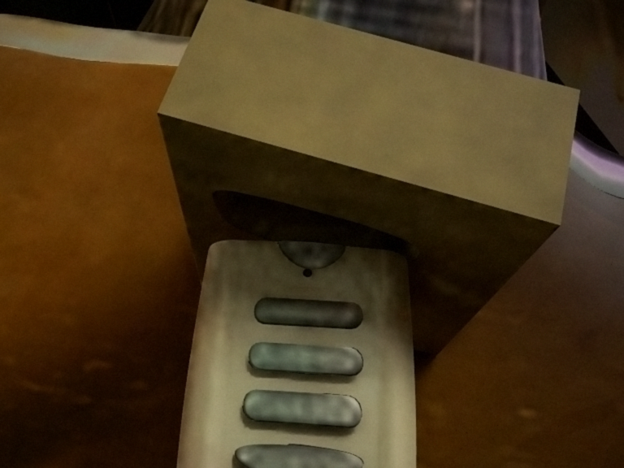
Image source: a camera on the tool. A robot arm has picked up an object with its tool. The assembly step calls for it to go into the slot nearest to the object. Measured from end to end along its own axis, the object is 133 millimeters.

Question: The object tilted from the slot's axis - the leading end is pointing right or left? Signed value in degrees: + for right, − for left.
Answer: -13
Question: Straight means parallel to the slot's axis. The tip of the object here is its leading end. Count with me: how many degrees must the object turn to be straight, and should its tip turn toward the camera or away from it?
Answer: 2 degrees, toward the camera.
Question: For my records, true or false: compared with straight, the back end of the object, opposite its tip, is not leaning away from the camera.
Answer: True
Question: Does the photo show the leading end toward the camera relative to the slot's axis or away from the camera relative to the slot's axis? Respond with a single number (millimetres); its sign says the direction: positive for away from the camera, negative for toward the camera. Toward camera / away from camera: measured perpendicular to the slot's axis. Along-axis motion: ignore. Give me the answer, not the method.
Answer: 0.3
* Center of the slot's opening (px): (313, 233)
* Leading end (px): (307, 256)
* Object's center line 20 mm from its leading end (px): (303, 334)
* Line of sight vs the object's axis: 66°
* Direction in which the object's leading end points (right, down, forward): [0.04, -0.90, 0.43]
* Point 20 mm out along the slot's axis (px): (290, 305)
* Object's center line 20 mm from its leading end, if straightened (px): (284, 331)
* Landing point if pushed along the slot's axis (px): (314, 234)
